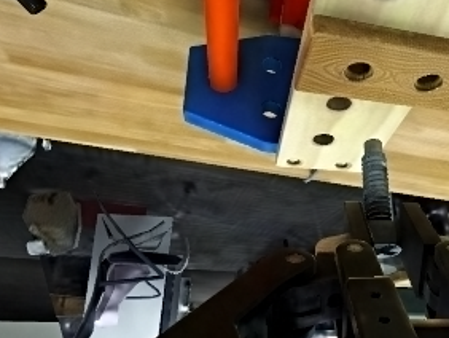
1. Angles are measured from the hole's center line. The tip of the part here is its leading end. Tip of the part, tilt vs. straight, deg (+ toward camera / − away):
-5°
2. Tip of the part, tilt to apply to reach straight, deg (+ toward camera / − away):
5°
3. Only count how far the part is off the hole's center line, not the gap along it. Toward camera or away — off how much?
8.4 mm away from the camera.
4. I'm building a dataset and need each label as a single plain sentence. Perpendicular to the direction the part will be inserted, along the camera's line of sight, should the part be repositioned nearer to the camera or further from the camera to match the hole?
It should be repositioned nearer to the camera.
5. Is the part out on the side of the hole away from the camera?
Yes
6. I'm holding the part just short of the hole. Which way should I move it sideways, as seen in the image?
Left.
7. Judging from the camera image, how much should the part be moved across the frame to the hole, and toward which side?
4.2 mm toward the left
